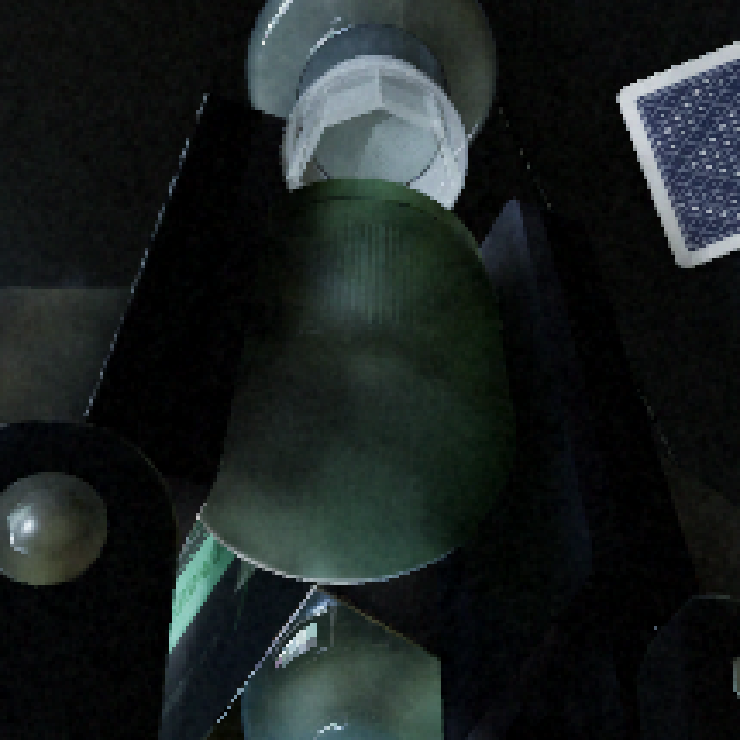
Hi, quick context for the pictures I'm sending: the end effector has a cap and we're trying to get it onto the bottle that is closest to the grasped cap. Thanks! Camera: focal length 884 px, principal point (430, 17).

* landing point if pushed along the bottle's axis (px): (357, 209)
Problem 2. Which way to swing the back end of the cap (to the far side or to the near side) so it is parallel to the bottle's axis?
near side
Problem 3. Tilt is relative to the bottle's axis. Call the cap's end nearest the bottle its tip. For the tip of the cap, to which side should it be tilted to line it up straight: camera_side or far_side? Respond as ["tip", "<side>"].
["tip", "far_side"]
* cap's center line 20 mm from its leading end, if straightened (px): (349, 416)
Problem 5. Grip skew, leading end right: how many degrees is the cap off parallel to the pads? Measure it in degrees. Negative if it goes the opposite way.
1
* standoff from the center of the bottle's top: 21.9 mm
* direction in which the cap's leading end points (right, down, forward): [-0.05, -0.36, 0.93]
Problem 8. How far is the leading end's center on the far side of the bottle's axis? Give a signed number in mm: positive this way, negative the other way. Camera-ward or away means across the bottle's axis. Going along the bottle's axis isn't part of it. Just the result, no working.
3.3
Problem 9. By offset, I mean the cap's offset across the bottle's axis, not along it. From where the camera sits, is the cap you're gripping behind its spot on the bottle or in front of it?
Behind
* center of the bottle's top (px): (375, 182)
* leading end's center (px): (354, 291)
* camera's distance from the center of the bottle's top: 10.6 cm
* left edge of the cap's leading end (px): (219, 292)
